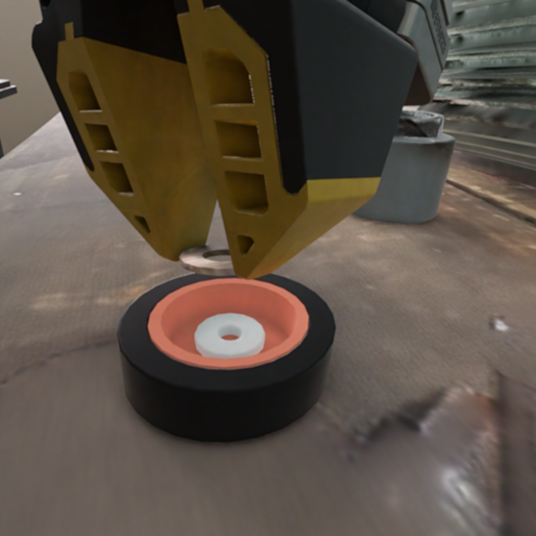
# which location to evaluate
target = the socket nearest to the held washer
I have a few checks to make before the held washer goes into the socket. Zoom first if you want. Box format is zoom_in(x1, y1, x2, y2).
zoom_in(110, 170, 400, 460)
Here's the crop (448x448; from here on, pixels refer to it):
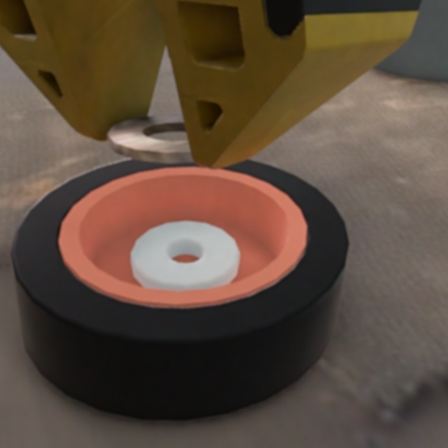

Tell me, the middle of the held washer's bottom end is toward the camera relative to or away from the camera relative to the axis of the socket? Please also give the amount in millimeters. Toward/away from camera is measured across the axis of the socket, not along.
2.7 mm toward

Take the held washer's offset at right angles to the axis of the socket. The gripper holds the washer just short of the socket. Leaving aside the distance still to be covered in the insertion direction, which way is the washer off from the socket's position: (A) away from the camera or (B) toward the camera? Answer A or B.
B

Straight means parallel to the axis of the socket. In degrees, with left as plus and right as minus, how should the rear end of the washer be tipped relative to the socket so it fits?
-2°

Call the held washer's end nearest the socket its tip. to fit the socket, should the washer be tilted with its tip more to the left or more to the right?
left

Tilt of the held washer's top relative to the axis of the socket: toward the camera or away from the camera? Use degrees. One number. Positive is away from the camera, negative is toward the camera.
10

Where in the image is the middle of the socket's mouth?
[186, 224]

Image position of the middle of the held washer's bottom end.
[176, 141]

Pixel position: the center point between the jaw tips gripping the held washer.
[167, 145]

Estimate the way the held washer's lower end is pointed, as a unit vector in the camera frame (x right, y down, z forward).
[-0.02, 0.95, 0.31]

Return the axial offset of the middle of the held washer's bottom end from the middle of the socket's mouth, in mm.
21.4

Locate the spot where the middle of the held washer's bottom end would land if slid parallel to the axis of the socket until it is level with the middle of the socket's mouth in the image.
[175, 231]

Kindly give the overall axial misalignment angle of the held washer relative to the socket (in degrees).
10
